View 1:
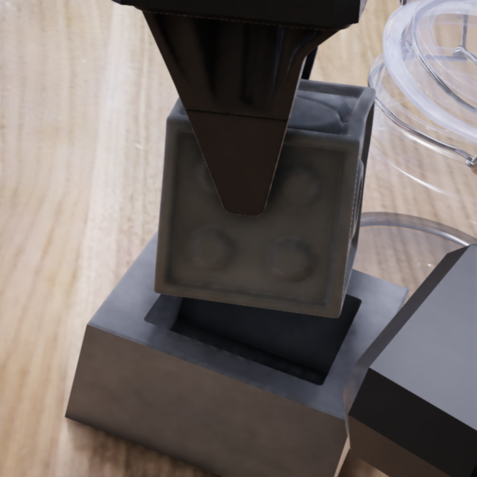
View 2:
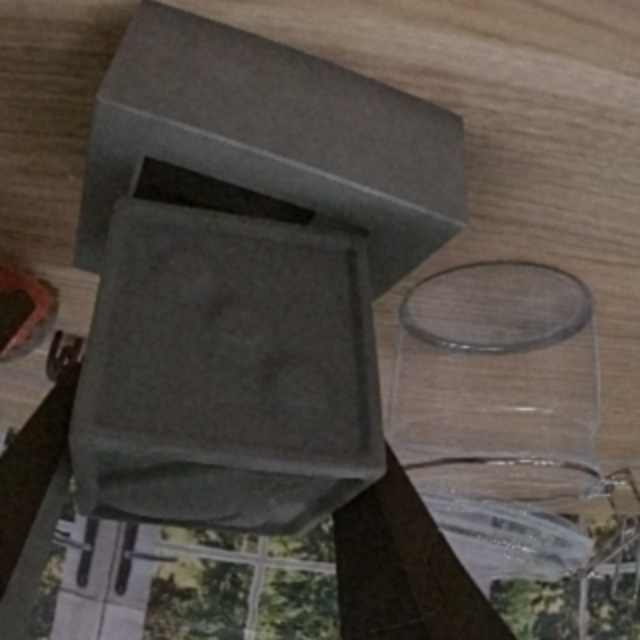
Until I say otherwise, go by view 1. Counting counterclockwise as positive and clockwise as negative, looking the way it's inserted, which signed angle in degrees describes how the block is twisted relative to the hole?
6°
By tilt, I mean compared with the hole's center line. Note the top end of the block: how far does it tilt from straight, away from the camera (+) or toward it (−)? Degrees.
7°
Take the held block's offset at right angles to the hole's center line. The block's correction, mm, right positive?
2.6 mm
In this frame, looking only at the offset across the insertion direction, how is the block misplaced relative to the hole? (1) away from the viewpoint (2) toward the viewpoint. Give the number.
1
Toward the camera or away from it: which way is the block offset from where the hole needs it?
Away
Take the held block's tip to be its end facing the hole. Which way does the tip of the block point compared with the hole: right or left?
Right
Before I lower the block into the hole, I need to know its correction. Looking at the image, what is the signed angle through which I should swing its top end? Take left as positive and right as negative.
-10°
